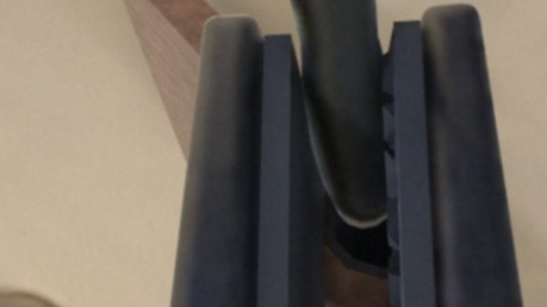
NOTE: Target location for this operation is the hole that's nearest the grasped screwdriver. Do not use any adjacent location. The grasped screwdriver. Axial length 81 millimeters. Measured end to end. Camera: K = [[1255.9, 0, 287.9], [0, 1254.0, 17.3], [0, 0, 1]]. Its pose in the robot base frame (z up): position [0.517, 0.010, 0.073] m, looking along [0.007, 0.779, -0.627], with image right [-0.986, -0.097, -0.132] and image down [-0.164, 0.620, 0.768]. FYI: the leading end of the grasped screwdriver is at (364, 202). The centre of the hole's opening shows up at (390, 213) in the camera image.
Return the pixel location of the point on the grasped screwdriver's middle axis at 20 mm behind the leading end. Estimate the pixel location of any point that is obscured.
(346, 86)

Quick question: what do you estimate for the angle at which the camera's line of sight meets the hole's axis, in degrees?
32

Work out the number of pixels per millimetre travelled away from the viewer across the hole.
9.5

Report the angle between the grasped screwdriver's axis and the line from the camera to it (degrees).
26

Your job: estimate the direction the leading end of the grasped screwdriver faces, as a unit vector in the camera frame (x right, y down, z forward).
[0.12, 0.57, 0.82]

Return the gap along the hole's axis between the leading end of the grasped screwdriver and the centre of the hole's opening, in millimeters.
3

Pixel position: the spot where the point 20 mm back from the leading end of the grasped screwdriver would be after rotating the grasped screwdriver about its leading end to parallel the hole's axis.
(336, 66)

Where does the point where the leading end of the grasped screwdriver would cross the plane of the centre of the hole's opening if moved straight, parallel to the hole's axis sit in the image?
(367, 219)

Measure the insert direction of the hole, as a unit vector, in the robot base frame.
[-0.25, 0.97, 0.00]

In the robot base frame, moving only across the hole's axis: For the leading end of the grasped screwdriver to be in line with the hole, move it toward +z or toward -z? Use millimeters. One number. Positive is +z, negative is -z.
-1

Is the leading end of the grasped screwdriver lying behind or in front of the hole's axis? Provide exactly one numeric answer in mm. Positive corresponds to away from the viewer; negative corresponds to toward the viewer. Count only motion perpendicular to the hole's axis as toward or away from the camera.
0

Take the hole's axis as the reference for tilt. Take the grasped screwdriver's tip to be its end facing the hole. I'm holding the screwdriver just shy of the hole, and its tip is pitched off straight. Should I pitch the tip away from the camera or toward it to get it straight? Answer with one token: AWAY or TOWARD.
TOWARD

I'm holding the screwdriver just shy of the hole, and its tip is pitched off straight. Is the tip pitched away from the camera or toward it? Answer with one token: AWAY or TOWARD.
AWAY

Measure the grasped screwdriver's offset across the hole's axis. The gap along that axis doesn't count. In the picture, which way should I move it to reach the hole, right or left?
right

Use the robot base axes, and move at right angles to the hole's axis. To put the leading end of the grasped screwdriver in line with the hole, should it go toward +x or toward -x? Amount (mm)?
2 mm -x

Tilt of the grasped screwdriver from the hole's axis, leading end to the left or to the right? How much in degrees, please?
1° left

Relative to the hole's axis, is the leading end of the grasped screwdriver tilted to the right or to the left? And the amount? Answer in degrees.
1° left

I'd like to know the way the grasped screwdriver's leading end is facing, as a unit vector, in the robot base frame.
[-0.20, 0.97, -0.09]
